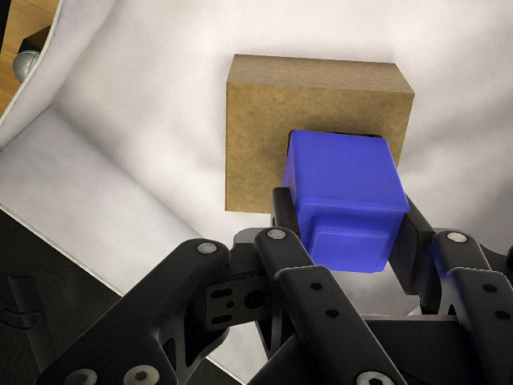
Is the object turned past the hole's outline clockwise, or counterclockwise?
clockwise

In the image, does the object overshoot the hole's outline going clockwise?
Yes.

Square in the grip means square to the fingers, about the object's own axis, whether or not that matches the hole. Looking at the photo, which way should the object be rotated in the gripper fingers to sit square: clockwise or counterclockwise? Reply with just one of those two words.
counterclockwise

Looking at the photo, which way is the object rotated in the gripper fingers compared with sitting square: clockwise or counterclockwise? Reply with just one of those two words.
clockwise

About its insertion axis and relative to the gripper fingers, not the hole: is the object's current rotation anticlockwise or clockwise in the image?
clockwise

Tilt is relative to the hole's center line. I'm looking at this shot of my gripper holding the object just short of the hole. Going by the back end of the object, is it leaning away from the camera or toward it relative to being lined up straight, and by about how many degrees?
Away from the camera, 9°

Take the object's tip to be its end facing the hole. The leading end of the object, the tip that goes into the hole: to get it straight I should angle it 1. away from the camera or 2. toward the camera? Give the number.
1

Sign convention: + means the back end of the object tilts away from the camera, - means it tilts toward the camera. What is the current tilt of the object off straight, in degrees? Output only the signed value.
+9

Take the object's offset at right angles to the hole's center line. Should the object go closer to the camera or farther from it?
Farther
